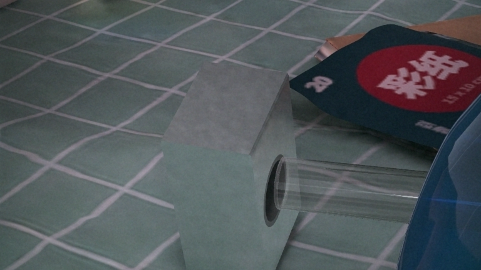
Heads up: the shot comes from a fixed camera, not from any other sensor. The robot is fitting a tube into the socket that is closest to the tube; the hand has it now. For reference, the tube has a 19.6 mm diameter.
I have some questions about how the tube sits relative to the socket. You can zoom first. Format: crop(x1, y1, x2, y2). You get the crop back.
crop(190, 30, 420, 260)
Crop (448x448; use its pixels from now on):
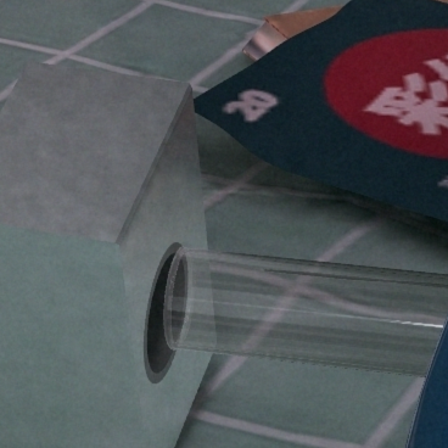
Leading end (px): (176, 297)
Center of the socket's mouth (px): (166, 313)
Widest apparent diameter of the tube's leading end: 105 px
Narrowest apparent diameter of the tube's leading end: 25 px
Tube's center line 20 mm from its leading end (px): (281, 309)
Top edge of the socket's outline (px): (176, 252)
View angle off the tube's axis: 76°
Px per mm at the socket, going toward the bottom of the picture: 5.4
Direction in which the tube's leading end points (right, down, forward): [-0.96, -0.09, 0.27]
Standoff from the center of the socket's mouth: 1.4 mm
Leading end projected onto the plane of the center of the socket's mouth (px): (169, 296)
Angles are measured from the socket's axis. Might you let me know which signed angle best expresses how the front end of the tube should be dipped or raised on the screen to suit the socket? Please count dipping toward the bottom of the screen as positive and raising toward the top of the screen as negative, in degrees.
-3°
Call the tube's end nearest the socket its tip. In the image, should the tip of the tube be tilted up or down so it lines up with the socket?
up
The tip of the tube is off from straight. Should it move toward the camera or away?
away
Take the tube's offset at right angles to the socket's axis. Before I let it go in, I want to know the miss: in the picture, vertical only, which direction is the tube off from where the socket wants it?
Up
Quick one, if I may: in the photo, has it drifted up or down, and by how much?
Up, 3.1 mm
